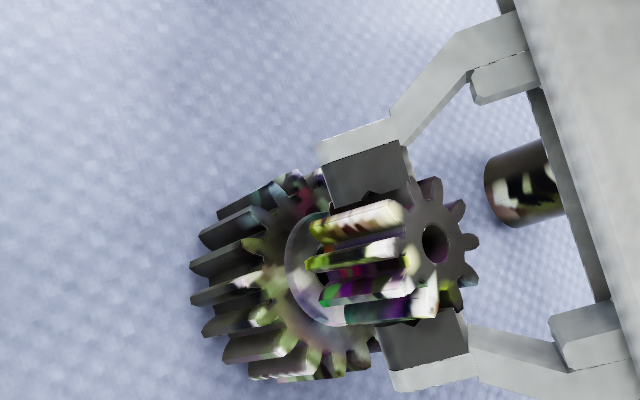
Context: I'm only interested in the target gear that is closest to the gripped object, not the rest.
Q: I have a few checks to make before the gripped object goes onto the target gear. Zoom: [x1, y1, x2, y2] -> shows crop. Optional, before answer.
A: [220, 160, 460, 400]
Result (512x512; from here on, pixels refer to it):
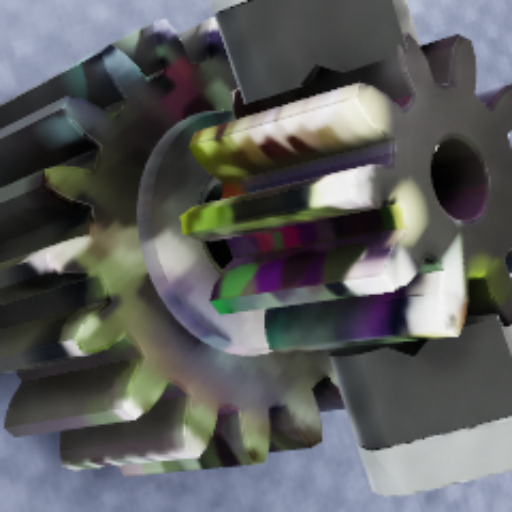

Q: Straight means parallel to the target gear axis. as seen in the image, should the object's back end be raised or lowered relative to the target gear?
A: it should be raised.

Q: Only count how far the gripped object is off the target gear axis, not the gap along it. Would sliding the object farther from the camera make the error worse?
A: Yes

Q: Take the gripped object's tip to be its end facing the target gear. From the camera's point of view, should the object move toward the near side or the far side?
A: Toward the near side.
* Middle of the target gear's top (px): [249, 226]
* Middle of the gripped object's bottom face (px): [285, 215]
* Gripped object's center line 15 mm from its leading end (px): [385, 195]
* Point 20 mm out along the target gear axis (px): [377, 187]
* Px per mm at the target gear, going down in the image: 9.1
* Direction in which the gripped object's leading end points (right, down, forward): [-0.63, 0.21, 0.75]
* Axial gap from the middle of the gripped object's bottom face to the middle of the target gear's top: 3.2 mm
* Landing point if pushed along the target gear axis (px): [266, 221]
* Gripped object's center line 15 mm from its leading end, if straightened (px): [382, 186]
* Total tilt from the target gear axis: 4°
